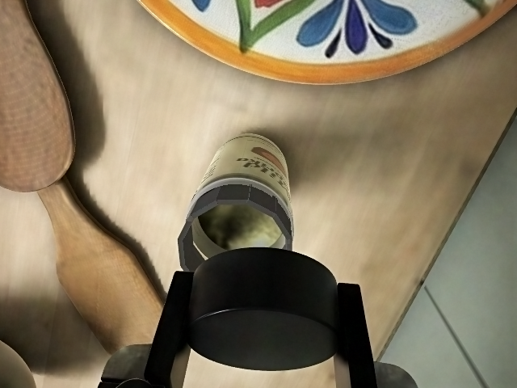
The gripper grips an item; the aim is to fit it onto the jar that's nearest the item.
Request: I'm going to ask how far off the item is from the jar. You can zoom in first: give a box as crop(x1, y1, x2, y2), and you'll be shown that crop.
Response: crop(130, 98, 420, 388)
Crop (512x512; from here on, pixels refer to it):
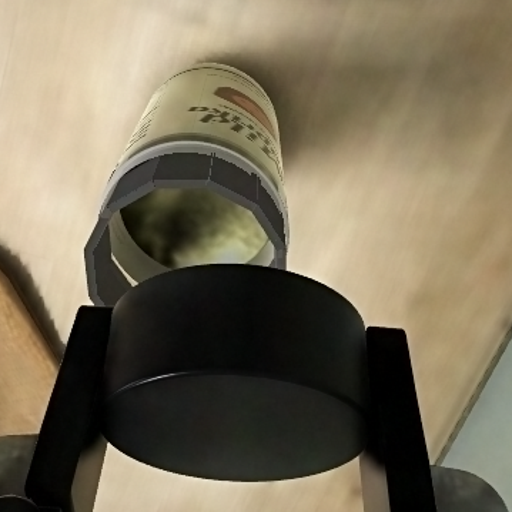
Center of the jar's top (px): (185, 273)

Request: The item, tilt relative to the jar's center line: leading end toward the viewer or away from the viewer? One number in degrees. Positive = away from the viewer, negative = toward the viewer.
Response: -27
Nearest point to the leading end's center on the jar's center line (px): (178, 311)

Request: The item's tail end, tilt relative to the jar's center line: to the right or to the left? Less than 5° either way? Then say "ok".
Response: ok
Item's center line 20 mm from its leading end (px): (234, 436)
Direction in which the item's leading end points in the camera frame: [0.04, -0.74, 0.67]
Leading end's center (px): (237, 334)

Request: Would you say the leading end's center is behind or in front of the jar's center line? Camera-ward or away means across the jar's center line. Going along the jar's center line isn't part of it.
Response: Behind
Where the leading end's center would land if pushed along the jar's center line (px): (239, 295)
